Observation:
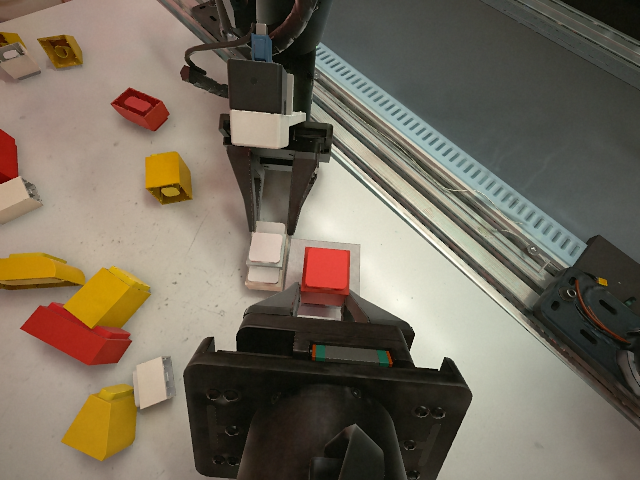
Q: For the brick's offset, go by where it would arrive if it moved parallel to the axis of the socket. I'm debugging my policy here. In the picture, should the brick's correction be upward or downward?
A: Upward

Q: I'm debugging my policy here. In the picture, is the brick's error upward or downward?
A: Downward

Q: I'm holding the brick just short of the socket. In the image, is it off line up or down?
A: down

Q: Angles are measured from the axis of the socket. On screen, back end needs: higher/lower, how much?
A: Lower, 2.1°

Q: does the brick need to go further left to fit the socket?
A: no
